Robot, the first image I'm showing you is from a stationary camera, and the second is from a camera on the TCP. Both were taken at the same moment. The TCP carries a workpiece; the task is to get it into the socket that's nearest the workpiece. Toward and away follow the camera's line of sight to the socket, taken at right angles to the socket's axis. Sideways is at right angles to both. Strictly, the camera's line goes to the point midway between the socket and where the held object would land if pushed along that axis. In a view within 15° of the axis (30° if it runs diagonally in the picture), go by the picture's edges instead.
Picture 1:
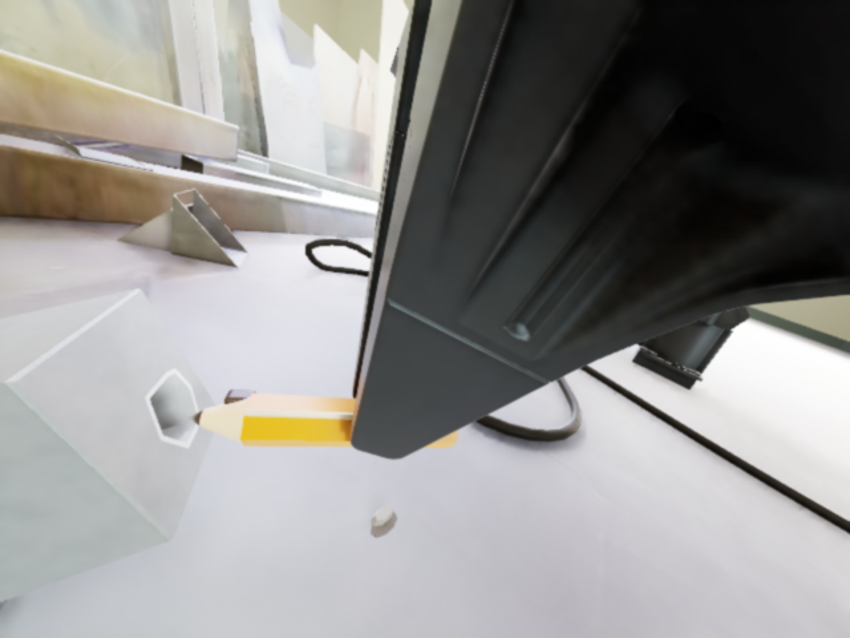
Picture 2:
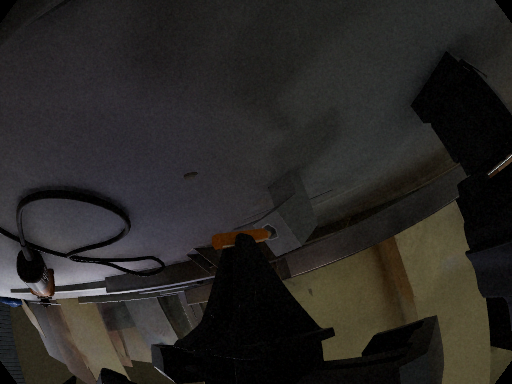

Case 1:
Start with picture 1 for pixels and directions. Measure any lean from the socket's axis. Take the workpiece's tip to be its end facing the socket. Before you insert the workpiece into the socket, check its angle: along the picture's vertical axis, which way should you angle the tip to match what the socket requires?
Down
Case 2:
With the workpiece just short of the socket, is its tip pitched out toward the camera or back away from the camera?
Out toward the camera
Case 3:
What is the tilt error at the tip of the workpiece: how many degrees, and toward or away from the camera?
9.1° toward the camera
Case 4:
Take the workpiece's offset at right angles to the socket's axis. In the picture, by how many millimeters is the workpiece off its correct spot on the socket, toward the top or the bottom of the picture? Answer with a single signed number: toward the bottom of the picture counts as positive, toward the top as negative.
+2.3 mm
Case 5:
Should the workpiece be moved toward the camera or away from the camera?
away from the camera
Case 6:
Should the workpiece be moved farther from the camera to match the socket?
Yes
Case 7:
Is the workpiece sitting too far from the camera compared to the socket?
No
